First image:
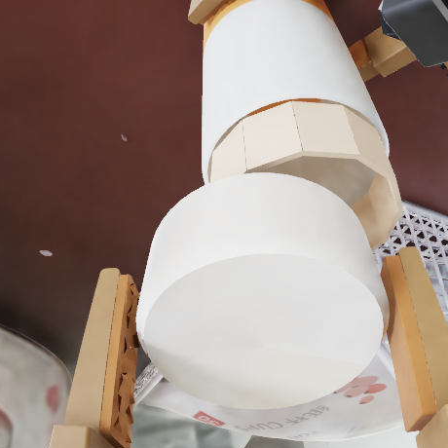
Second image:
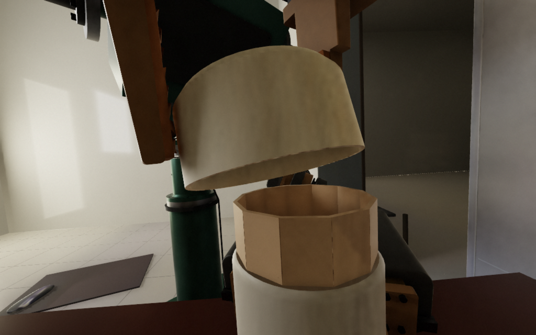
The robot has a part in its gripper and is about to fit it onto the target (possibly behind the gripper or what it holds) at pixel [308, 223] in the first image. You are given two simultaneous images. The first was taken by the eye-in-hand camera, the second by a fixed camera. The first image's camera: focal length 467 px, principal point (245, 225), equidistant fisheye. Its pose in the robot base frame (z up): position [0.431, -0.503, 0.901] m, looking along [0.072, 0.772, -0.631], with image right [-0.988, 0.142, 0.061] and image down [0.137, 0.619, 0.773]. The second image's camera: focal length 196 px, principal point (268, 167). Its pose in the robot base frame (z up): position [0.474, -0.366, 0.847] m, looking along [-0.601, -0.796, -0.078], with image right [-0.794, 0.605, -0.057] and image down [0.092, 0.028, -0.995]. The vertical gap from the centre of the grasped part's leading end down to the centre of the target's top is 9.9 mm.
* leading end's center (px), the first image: (260, 269)

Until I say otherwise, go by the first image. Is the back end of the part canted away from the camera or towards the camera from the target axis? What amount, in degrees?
towards, 15°

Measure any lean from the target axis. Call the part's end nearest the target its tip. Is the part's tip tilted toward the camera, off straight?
No.
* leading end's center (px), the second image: (274, 172)
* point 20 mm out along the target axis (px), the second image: (298, 139)
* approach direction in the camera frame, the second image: [0.06, 1.00, 0.08]
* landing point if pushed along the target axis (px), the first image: (256, 235)
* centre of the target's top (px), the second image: (300, 195)

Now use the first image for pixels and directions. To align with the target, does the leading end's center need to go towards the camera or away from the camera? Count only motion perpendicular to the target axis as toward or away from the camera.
towards

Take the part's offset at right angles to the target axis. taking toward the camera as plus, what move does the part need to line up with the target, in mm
+1.8 mm
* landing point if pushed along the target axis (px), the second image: (276, 204)
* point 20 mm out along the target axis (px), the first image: (321, 294)
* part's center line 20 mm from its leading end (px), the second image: (260, 111)

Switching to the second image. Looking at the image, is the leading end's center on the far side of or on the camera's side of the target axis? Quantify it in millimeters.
camera's side, 10.1 mm

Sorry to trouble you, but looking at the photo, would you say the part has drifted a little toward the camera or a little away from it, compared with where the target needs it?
toward
